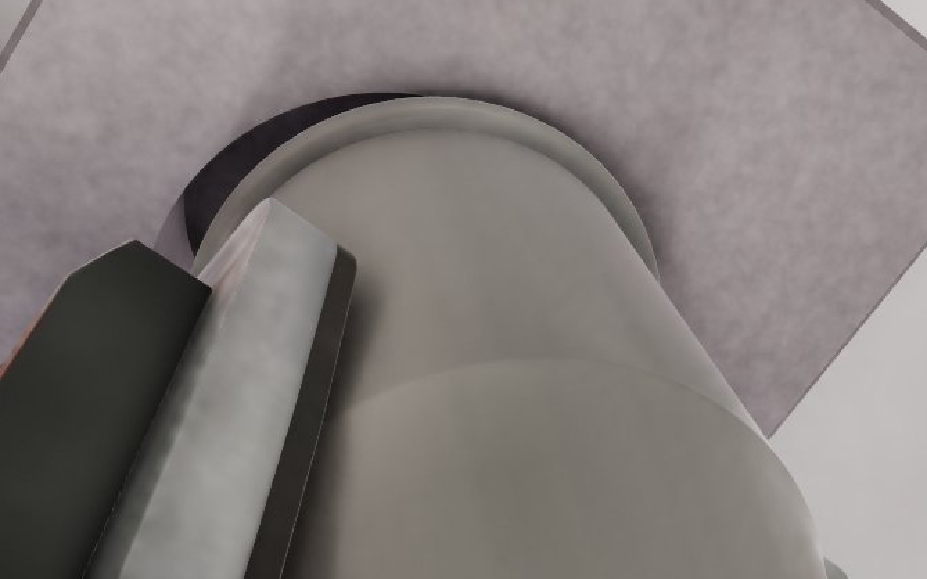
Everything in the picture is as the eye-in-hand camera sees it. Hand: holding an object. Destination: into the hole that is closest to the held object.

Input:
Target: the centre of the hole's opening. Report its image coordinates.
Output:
[384, 322]
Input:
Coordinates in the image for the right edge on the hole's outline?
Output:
[608, 276]
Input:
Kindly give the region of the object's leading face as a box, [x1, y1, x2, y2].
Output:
[189, 94, 651, 520]
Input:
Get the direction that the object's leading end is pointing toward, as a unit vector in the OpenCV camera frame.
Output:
[-0.16, -0.34, 0.93]
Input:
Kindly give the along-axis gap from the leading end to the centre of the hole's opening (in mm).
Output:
3
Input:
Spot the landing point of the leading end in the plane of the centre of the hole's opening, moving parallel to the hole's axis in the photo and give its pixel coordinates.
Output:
[424, 310]
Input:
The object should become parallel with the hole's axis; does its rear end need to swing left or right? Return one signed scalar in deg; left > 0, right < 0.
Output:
0
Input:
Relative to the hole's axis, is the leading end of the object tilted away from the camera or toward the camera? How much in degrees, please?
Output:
0°
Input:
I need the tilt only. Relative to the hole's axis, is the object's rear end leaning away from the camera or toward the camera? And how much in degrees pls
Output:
0°
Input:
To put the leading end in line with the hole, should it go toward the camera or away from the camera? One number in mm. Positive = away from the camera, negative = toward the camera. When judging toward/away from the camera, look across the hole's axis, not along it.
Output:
0
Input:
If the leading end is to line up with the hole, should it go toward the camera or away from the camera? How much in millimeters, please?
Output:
0 mm
